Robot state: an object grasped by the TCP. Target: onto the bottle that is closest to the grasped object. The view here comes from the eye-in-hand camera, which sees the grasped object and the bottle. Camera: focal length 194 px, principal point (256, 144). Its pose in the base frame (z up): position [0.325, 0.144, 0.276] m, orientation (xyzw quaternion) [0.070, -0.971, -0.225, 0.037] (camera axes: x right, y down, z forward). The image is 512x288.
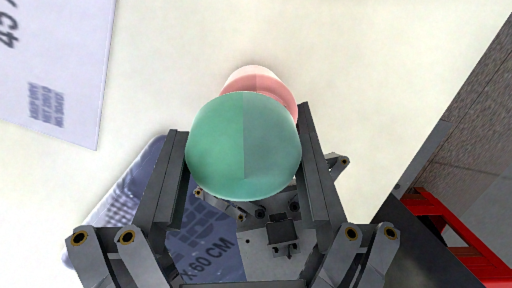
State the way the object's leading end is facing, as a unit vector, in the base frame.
[0.04, -0.21, -0.98]
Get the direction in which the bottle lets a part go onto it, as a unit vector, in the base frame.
[0.00, 0.00, -1.00]
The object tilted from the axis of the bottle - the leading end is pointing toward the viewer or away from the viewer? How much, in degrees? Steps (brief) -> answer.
Leading end at (244, 136)
30 mm back along its center line: (244, 165)
If it were straight, that would be at (243, 156)
The difference has a component of 9.2 px away from the viewer
At about 1.44 px/mm, that's 9.2 / 1.44 = 6.4 mm
Its back end leans asin(6.4 / 30) = 12° that way, so its leading end points toward the viewer
Answer: 12° toward
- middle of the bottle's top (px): (257, 127)
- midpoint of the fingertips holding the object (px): (244, 130)
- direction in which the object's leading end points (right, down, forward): [-0.05, -0.62, 0.78]
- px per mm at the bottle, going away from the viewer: 1.1
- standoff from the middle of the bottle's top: 18.3 mm
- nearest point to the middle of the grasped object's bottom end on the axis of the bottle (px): (258, 136)
